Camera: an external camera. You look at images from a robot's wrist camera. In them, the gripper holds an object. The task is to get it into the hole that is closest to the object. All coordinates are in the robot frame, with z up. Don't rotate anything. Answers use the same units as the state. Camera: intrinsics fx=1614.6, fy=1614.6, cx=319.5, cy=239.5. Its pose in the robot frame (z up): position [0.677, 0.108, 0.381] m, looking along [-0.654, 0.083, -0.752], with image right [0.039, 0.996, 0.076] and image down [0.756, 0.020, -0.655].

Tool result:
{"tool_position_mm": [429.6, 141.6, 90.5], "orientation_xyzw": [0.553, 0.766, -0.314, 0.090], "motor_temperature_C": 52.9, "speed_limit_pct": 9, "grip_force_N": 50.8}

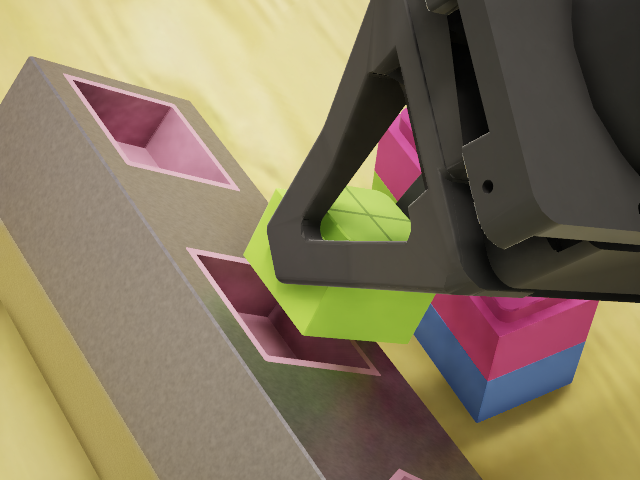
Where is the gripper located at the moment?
[429.6, 141.6, 90.5]
